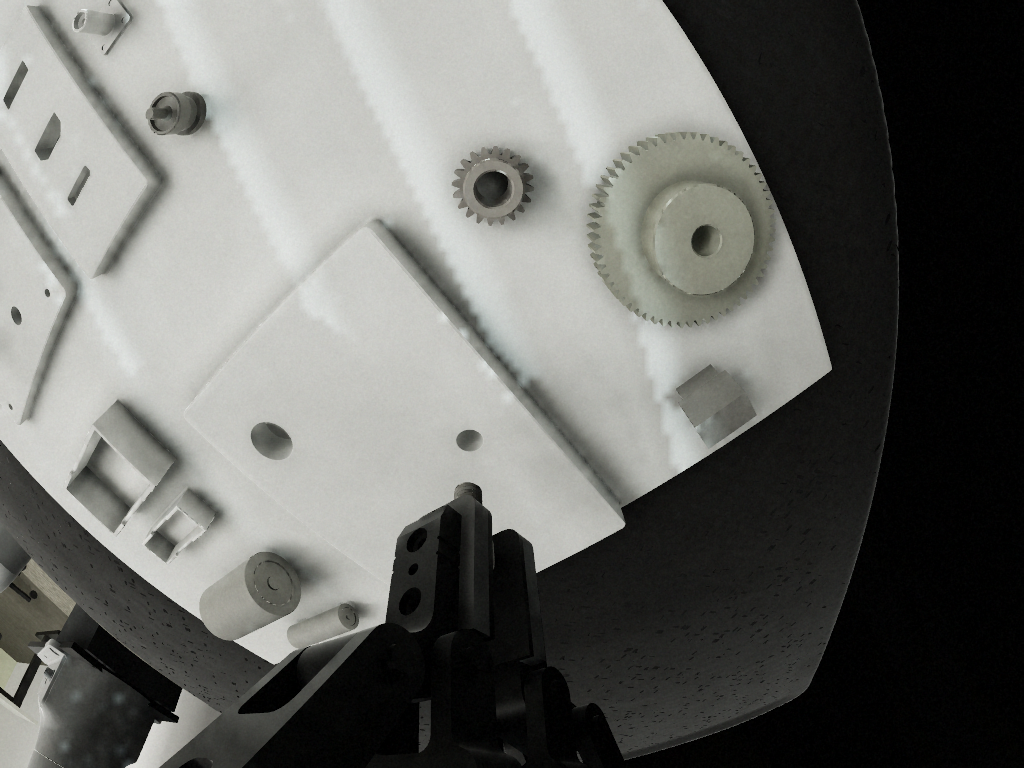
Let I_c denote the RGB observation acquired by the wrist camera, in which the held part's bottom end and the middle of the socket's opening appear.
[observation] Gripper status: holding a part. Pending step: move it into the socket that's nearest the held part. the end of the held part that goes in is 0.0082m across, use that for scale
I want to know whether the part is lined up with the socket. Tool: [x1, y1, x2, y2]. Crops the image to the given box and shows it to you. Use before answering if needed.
[430, 400, 540, 510]
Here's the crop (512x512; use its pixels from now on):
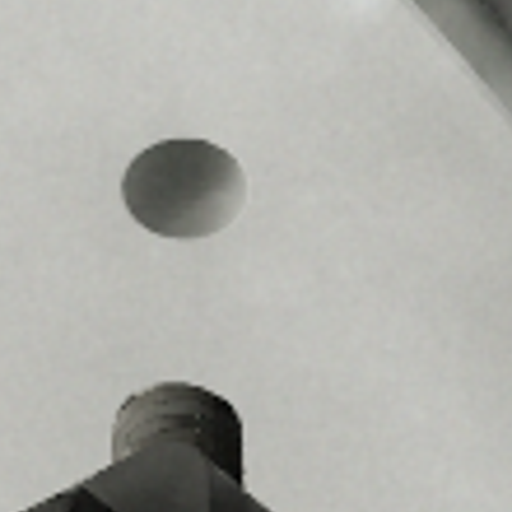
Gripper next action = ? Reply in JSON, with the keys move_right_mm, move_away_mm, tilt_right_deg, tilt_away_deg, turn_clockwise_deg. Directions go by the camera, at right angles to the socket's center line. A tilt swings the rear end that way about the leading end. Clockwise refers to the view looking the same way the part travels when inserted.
{"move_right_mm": 0.2, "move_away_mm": 0.0, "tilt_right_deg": -1, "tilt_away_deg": -2, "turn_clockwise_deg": 0}
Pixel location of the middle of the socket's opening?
(185, 190)
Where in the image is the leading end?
(177, 424)
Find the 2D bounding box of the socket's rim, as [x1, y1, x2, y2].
[124, 139, 246, 239]
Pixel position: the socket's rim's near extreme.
(186, 139)
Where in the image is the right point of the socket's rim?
(247, 192)
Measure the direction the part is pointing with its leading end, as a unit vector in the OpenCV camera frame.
[-0.08, -0.51, 0.86]
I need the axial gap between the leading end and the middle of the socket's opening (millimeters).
25.5 mm
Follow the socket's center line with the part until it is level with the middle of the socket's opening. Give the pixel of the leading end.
(182, 190)
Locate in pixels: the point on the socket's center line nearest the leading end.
(180, 424)
